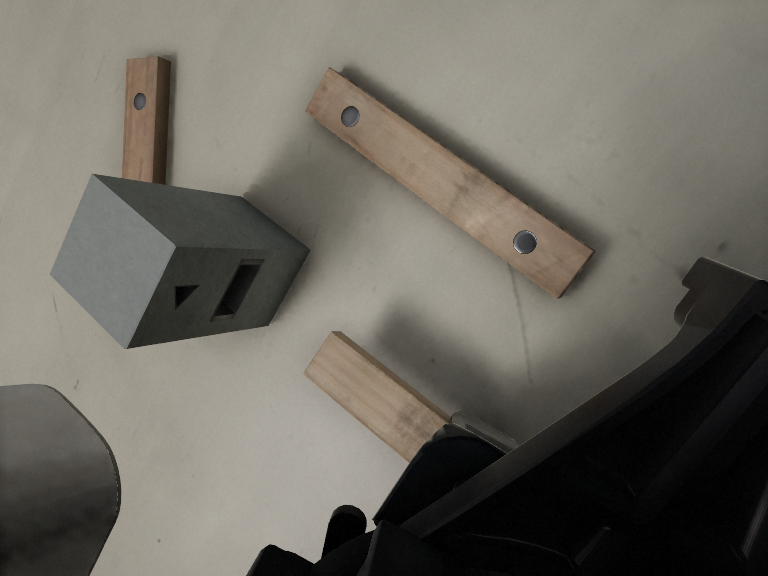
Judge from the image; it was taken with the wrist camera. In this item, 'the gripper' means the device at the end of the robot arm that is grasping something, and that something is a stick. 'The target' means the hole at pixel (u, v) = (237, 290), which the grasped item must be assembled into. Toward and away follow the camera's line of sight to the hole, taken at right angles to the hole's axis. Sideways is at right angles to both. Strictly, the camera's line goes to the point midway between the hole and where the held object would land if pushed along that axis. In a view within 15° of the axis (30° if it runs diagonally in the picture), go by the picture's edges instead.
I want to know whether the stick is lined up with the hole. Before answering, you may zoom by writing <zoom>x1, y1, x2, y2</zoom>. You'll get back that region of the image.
<zoom>70, 190, 420, 540</zoom>
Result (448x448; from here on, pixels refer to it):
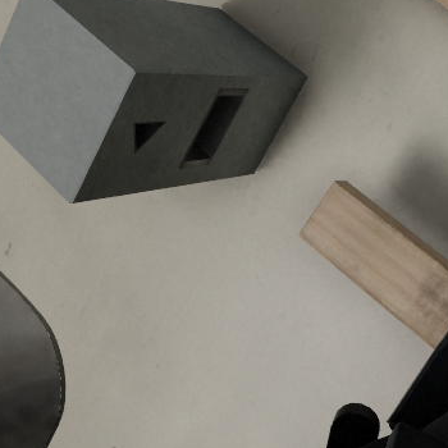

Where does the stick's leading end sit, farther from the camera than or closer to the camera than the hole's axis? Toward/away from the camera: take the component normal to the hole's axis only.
Farther

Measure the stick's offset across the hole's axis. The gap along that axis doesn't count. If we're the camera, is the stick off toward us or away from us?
away from us

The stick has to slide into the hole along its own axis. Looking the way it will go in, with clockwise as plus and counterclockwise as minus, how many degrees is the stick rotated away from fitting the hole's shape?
+8°

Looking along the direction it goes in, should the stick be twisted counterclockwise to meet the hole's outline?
Yes.

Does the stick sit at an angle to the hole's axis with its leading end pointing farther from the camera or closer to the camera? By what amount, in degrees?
0°

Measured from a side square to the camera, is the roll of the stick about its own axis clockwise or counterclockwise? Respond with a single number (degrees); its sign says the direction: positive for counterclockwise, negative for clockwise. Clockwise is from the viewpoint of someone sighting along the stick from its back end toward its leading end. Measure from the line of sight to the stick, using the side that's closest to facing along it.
17
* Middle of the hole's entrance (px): (214, 128)
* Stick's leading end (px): (321, 207)
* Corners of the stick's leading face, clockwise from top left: (333, 179), (345, 179), (309, 234), (296, 236)
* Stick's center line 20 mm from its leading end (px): (380, 254)
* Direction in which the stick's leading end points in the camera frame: [-0.77, -0.55, 0.33]
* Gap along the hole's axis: 33.1 mm
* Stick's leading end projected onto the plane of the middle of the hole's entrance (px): (234, 133)
